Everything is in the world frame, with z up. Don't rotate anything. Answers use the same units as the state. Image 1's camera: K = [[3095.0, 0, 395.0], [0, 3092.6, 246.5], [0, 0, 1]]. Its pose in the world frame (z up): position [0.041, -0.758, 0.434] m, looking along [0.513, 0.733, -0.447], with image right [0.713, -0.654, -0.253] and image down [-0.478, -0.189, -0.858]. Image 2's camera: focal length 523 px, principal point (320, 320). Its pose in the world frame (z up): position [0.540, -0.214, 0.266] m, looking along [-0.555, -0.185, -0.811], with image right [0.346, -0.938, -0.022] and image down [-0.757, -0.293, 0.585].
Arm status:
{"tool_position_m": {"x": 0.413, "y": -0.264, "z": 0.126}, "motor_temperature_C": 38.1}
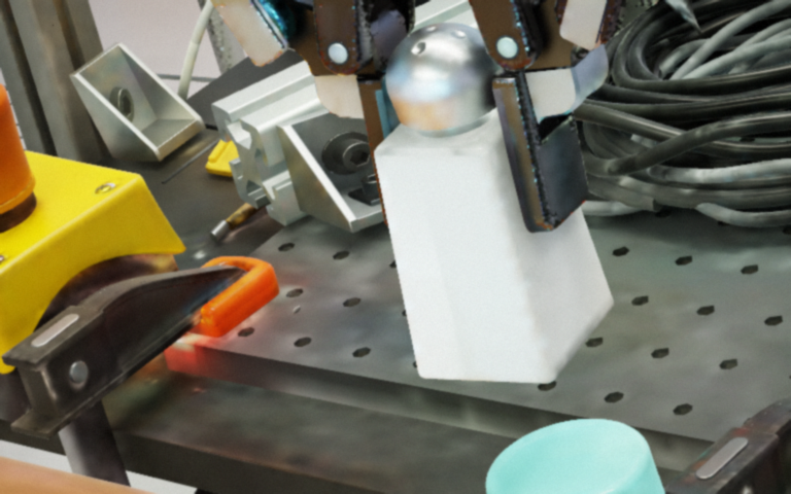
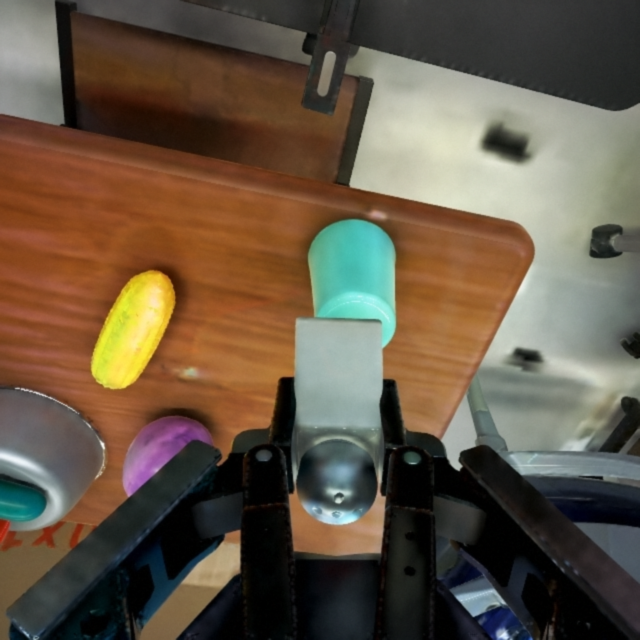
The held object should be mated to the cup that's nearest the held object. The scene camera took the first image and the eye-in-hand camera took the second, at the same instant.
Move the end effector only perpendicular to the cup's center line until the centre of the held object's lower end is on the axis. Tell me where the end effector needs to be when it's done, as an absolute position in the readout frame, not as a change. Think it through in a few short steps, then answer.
Now at {"x": 0.413, "y": -0.264, "z": 0.126}
Move by {"x": -0.004, "y": -0.011, "z": 0.000}
x: 0.413 - 0.004 = 0.409
y: -0.264 - 0.011 = -0.275
z: 0.126 + 0.000 = 0.126
So: {"x": 0.409, "y": -0.275, "z": 0.126}
